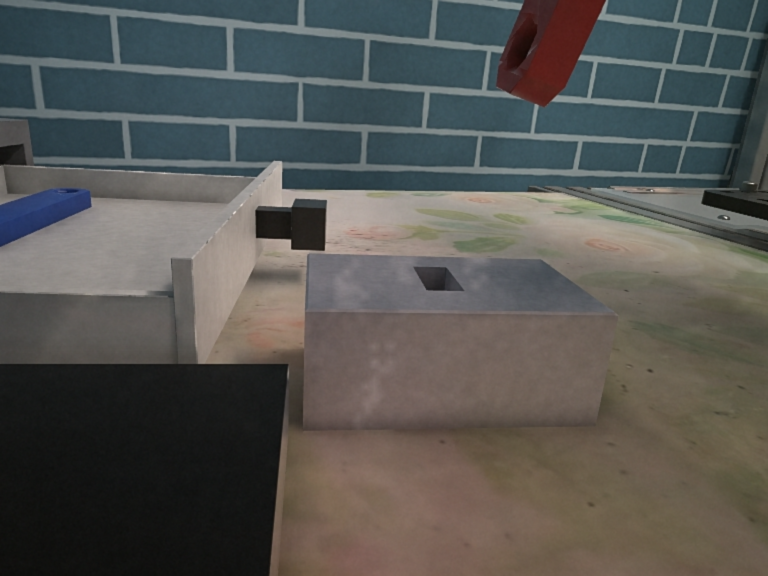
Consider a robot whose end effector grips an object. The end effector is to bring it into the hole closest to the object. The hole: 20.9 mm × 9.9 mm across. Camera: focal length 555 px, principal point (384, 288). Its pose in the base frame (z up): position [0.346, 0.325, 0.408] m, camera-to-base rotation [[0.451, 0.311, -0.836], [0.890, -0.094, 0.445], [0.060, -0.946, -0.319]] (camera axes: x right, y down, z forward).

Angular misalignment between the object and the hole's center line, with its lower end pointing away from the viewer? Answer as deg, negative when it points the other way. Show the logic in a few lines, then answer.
If it were straight, the object would be seen about 91° from end-on
It's seen about 88° from end-on
Its back end leans 91 - 88 = 3° toward the viewer, so its lower end points away from the viewer
Answer: 3

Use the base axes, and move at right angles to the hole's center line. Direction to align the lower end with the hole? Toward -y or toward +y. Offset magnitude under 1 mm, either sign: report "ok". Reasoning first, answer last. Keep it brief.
Move to the right ≈ -14.9 mm, along [0.60, 0.80, 0.00]
Move away from the viewer ≈ 9.8 mm, along [-0.80, 0.60, 0.00]
y: -14.9 × 0.8 + 9.8 × 0.6 = -6.0 mm
Answer: -y

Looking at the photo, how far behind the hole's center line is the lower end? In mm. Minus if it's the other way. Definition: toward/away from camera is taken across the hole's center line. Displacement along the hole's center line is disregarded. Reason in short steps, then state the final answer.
Lower end at (519, 97), hole at (437, 278)
Gap along the axis ≈ 46.8 mm
Pushed straight in, it lands at (493, 295)
Its miss has a component of 11.5 px toward the viewer
Scale that way ≈ 1.18 px/mm
Offset = 11.5 / 1.18 = 9.7 mm
Answer: -9.7

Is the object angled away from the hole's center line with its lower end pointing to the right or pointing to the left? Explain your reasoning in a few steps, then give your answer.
Lower end at (519, 97)
10 mm back along its center line: (540, 50)
If it were straight, that would be at (526, 48)
The difference has a component of 14.1 px to the right
At about 4.76 px/mm, that's 14.1 / 4.76 = 3.0 mm
Its back end leans asin(3.0 / 10) = 17° that way, so its lower end points to the left
Answer: Left

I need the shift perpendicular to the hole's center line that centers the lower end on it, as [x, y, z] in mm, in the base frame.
[-16.7, -6.1, 0.0]

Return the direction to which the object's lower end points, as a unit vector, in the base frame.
[-0.23, -0.20, -0.95]

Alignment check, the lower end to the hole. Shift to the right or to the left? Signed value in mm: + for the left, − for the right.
14.9

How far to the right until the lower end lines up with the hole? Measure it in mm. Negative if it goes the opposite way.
-14.9

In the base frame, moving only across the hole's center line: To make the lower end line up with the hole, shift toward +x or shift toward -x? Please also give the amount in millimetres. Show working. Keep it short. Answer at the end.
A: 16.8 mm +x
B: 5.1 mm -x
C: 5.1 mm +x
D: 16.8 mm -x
Move to the right ≈ -14.9 mm, along [0.60, 0.80, 0.00]
Move away from the viewer ≈ 9.8 mm, along [-0.80, 0.60, 0.00]
x: -14.9 × 0.6 + 9.8 × -0.8 = -16.8 mm
Answer: D

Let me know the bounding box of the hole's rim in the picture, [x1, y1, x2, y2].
[412, 266, 465, 291]

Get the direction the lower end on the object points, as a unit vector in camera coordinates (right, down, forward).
[-0.34, 0.85, 0.41]
